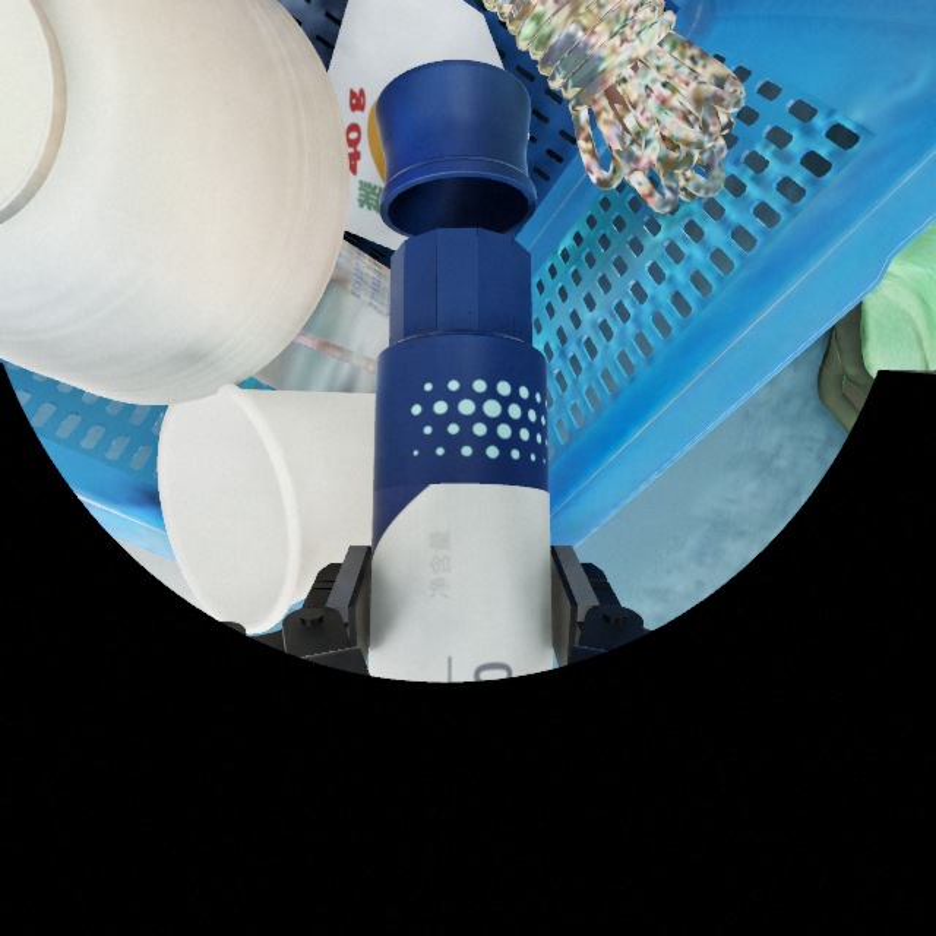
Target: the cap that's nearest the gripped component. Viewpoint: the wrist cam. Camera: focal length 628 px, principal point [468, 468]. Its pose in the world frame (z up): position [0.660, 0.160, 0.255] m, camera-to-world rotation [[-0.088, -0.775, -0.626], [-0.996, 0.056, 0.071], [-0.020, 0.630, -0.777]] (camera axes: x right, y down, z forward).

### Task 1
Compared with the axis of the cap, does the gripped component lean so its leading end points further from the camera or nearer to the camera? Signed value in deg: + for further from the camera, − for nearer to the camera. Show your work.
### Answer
If it were straight, the gripped component would be seen about 70° from end-on
It's seen about 63° from end-on
Its back end leans 70 - 63 = 7° nearer to the camera, so its leading end points further from the camera
So: 7
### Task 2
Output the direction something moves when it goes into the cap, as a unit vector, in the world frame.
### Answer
[0.75, 0.00, -0.66]
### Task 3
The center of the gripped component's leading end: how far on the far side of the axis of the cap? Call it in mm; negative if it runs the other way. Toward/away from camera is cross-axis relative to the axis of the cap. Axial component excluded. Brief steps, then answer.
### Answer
Leading end at [461, 264], cap at [458, 212]
Gap along the axis ≈ 17.7 mm
Pushed straight in, it lands at [458, 205]
Its miss has a component of 6.8 px nearer to the camera
Scale that way ≈ 1.51 px/mm
Offset = 6.8 / 1.51 = 4.5 mm
So: -4.5
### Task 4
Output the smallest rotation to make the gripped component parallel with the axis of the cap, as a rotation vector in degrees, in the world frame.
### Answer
[2, -7, 2]
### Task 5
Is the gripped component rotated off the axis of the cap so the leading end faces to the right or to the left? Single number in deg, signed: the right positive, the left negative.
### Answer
3
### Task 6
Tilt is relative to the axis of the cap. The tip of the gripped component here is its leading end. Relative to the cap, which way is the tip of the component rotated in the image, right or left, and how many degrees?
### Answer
Right, 3 degrees
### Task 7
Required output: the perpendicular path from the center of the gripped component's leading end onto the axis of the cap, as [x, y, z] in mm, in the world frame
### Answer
[-3.0, 0.4, -3.4]
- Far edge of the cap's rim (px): [460, 241]
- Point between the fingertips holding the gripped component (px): [460, 583]
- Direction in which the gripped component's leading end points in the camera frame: [0.00, -0.99, 0.16]
